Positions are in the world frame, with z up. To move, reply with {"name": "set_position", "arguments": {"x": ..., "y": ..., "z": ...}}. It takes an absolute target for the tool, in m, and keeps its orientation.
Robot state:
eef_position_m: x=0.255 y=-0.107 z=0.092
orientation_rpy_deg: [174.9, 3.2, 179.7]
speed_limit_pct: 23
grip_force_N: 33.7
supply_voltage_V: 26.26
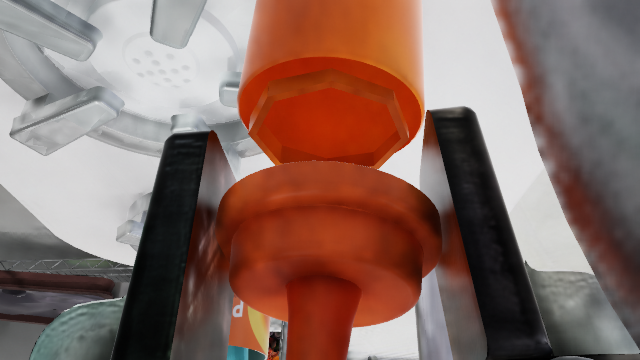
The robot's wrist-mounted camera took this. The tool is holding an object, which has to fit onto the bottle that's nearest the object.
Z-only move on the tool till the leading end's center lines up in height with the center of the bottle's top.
{"name": "set_position", "arguments": {"x": 0.255, "y": -0.107, "z": 0.073}}
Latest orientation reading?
[174.9, 3.2, 179.7]
